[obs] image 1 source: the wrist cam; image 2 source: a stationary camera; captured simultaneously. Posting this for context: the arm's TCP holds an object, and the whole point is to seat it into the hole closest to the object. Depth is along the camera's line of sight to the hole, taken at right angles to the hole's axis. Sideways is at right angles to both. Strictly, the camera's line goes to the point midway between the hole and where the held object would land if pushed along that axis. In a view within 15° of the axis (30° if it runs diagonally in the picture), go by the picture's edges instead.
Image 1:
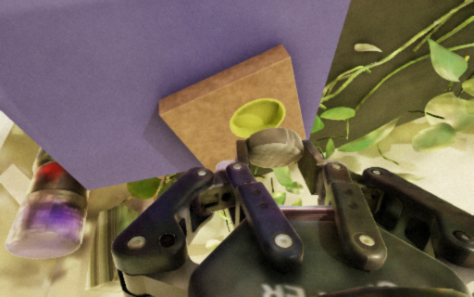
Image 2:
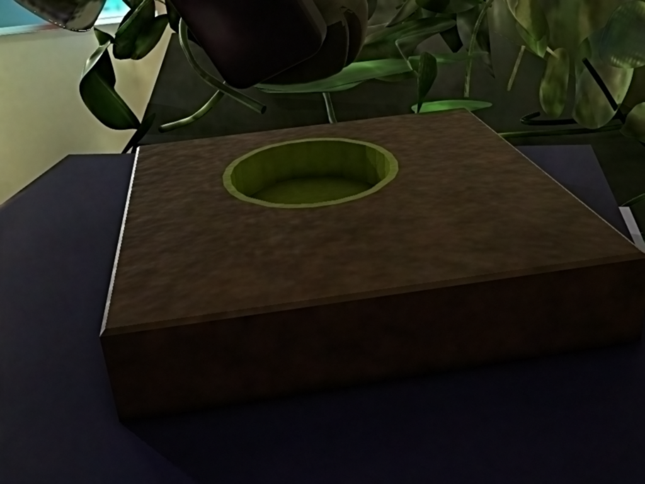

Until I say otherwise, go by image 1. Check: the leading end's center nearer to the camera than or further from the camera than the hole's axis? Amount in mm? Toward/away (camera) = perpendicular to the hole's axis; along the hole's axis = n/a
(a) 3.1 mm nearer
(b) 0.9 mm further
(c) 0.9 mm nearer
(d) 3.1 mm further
a
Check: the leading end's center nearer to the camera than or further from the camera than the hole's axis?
nearer
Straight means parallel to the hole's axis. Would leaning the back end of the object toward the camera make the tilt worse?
No
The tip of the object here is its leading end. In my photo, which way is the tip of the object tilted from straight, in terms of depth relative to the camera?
Toward the camera
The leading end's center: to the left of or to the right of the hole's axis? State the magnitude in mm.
3.8 mm right
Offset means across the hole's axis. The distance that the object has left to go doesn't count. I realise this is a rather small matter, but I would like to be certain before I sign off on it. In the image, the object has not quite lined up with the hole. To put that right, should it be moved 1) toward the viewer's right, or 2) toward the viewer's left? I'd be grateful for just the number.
2
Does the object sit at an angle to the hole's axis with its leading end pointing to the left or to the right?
right
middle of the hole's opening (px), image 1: [257, 119]
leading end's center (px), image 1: [271, 139]
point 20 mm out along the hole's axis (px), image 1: [265, 137]
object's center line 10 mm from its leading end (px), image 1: [273, 151]
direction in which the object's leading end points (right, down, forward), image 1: [-0.01, -0.84, 0.54]
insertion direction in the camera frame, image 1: [-0.22, -0.75, 0.63]
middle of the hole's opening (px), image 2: [310, 168]
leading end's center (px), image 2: [284, 52]
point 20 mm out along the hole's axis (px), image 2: [302, 84]
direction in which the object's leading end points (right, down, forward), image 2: [-0.01, 0.78, 0.62]
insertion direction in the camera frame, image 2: [0.07, 0.90, 0.43]
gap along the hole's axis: 26.6 mm
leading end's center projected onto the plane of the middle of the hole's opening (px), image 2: [294, 165]
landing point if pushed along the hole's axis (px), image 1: [261, 115]
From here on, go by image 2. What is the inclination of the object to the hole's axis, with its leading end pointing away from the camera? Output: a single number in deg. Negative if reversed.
13.4
